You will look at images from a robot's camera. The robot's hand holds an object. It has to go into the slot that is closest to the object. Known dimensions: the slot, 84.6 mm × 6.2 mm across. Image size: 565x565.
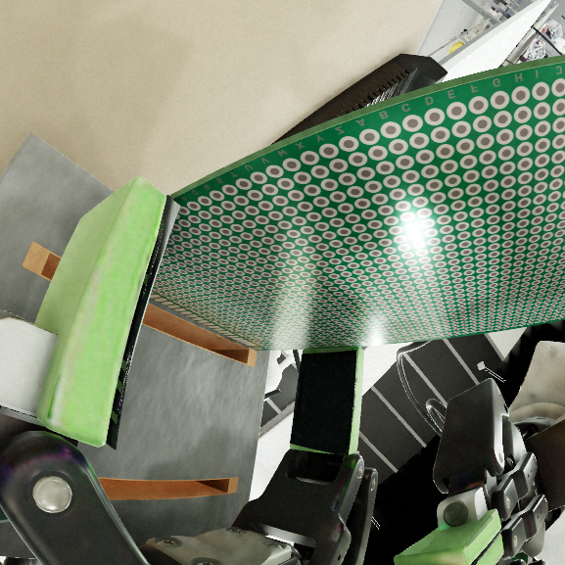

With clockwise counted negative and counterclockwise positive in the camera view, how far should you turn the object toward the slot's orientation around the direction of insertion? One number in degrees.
+1.7°
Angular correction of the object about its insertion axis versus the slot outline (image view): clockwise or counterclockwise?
counterclockwise
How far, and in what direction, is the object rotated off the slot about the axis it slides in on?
1.7 degrees clockwise
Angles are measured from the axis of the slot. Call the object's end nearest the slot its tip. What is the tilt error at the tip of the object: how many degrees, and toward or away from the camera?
1.6° away from the camera
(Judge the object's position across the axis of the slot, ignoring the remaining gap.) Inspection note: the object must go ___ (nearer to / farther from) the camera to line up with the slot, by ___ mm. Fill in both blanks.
Nearer to, 6 mm
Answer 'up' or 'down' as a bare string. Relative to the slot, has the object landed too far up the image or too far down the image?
up
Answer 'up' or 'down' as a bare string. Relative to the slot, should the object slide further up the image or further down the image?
down
